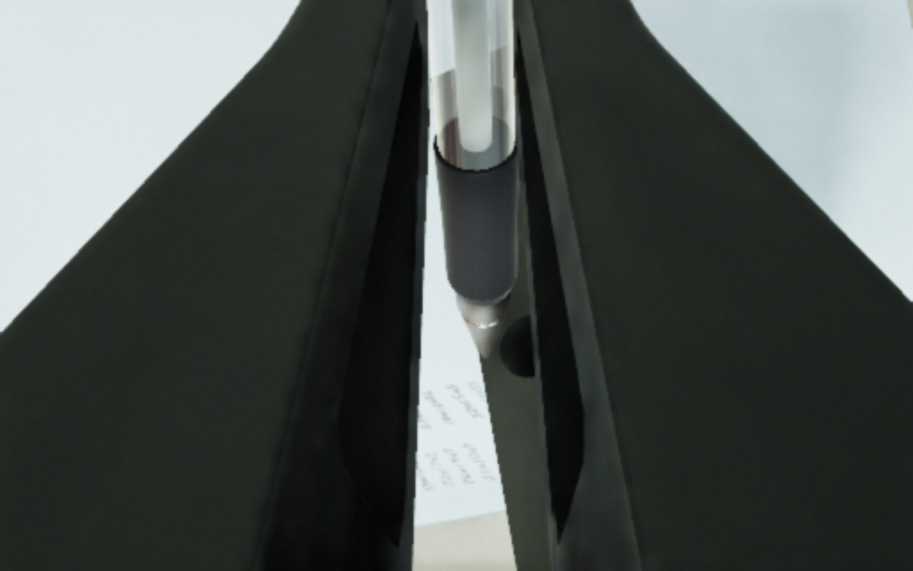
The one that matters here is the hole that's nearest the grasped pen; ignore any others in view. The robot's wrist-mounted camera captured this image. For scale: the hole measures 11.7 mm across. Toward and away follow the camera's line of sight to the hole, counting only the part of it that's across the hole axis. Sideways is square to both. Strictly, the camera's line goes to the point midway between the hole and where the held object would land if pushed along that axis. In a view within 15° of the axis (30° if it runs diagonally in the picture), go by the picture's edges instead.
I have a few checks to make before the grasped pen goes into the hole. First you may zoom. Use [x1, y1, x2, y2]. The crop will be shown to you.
[280, 201, 650, 571]
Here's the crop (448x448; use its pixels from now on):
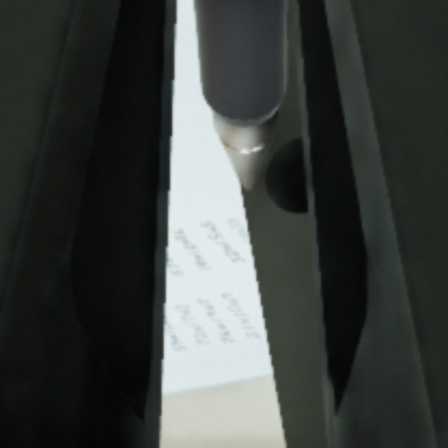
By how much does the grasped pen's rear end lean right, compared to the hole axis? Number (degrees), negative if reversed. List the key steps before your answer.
Leading end at (248, 187)
30 mm back along its center line: (242, 60)
If it were straight, that would be at (153, 89)
The difference has a component of 85.6 px right
At about 8.36 px/mm, that's 85.6 / 8.36 = 10.2 mm
Its rear end leans asin(10.2 / 30) = 20° that way, so its leading end points left
=> 20
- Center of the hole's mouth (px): (304, 174)
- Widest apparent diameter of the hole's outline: 84 px
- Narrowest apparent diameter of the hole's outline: 72 px
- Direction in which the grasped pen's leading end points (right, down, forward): [0.05, 0.56, 0.82]
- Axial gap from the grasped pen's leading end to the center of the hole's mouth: 1.4 mm
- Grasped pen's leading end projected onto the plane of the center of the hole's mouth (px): (252, 191)
